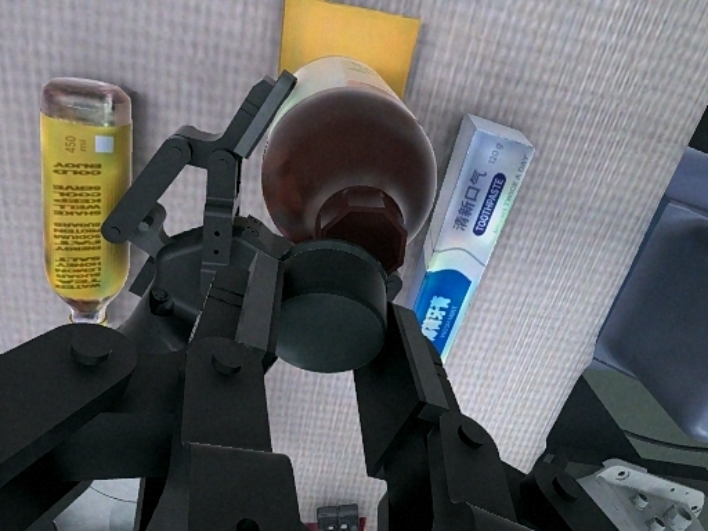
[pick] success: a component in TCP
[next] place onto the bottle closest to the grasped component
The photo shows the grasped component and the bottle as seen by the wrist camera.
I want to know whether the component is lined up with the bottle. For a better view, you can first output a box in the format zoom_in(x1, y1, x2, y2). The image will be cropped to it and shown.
zoom_in(200, 130, 460, 390)
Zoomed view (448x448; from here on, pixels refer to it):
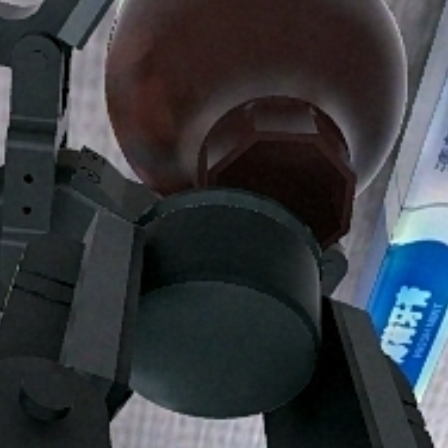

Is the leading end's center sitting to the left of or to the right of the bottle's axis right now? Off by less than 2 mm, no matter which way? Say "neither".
Left

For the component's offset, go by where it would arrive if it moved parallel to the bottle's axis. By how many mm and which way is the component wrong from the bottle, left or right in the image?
9.9 mm left

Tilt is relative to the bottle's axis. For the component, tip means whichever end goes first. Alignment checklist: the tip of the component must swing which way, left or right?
left

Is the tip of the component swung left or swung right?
It's swung right.

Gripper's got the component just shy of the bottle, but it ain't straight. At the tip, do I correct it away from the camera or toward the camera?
Away

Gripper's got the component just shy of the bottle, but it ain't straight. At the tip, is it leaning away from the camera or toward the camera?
Toward

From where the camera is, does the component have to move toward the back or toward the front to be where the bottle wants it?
front

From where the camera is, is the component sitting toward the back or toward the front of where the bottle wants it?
back

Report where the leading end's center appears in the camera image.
[222, 266]

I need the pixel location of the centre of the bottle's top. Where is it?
[280, 201]

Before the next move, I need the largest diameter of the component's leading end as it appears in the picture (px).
201

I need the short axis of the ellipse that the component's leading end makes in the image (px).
146

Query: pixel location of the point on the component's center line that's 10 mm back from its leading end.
[216, 315]

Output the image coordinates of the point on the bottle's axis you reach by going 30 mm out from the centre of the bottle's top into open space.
[304, 311]

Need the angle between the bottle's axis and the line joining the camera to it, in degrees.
27

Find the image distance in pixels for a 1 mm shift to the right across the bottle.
6.7

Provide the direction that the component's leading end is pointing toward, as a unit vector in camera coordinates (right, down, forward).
[0.04, -0.65, 0.75]

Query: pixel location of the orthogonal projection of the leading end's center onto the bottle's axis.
[284, 217]

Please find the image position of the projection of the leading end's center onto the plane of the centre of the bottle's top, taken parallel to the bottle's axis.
[221, 249]

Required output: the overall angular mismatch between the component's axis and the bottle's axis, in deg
14
